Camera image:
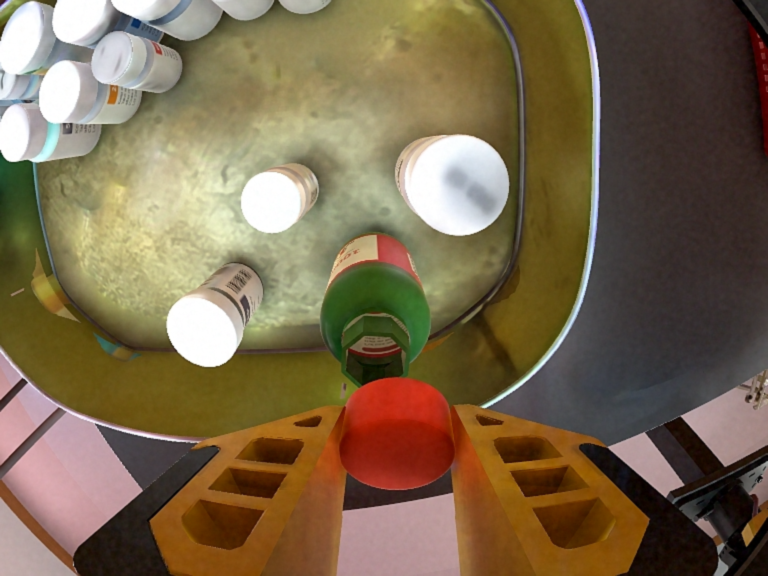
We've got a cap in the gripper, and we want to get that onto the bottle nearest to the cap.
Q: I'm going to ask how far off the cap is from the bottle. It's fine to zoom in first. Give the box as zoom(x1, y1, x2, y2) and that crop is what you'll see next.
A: zoom(290, 300, 470, 480)
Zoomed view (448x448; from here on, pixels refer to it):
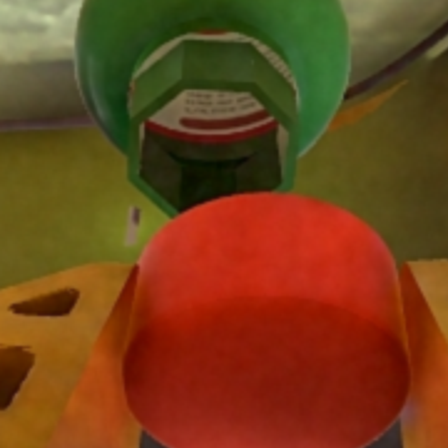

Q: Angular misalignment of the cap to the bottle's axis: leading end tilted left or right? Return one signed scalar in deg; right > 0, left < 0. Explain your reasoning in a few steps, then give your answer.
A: Leading end at (266,289)
10 mm back along its center line: (265,361)
If it were straight, that would be at (272,355)
The difference has a component of 6.6 px left
At about 10.45 px/mm, that's 6.6 / 10.45 = 0.6 mm
Its rear end leans asin(0.6 / 10) = 3° that way, so its leading end points right
=> 3

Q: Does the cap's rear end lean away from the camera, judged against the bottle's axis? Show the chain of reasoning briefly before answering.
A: If it were straight, the cap would be seen about 40° from end-on
It's seen about 45° from end-on
Its rear end leans 45 - 40 = 5° away from the camera, so its leading end points towards the camera
=> yes

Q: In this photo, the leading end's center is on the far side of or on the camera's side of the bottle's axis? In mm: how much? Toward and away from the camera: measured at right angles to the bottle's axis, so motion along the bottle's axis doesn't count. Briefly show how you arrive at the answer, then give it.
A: Leading end at (266,289), bottle at (211,155)
Gap along the axis ≈ 21.8 mm
Pushed straight on, it lands at (255,175)
Its miss has a component of 21.9 px away from the camera
Scale that way ≈ 6.82 px/mm
Offset = 21.9 / 6.82 = 3.2 mm
=> 3.2 mm to the far side

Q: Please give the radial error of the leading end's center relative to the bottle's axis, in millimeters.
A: 6.1
